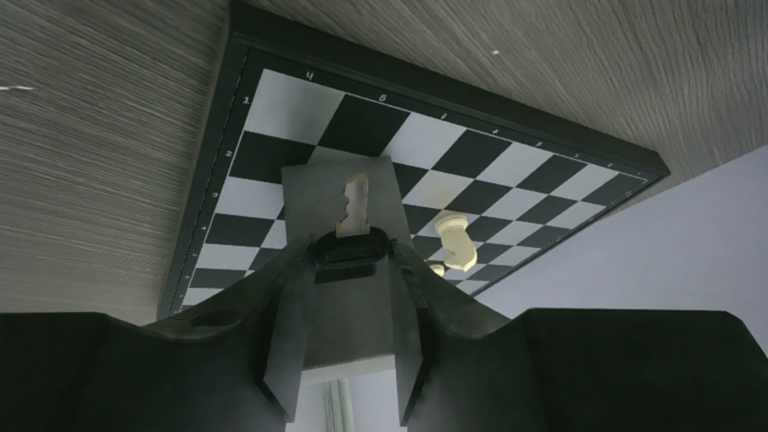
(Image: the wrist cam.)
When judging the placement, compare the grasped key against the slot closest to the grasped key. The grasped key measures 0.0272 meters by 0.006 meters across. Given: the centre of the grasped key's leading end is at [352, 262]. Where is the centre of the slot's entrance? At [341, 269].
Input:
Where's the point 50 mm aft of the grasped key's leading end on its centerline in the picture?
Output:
[352, 202]
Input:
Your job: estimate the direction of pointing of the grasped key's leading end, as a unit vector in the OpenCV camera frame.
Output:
[-0.08, 0.43, 0.90]
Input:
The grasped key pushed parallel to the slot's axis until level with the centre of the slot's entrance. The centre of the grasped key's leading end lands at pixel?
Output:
[352, 288]
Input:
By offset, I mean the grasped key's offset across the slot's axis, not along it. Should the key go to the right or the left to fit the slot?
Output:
It should go to the left.
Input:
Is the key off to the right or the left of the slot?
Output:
It's off to the right.
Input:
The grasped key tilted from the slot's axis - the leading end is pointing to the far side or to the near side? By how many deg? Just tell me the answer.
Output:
Far side, 6°
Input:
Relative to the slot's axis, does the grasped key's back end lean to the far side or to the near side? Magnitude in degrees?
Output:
Near side, 6°
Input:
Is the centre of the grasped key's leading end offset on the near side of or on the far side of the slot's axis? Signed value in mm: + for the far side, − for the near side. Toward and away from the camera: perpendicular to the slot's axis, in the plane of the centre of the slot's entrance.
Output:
-9.5
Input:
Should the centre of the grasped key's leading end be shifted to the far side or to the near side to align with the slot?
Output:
Far side
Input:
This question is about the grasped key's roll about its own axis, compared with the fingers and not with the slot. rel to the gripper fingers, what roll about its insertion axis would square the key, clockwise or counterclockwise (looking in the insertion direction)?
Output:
clockwise
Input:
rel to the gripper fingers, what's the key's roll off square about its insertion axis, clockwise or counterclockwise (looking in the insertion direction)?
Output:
counterclockwise
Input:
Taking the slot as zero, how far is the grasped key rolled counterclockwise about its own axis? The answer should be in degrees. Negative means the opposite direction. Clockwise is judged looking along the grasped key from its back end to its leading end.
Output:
0
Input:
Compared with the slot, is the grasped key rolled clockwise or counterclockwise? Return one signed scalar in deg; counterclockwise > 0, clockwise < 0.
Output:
0
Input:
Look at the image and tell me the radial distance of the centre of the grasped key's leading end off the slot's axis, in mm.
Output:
10.4 mm
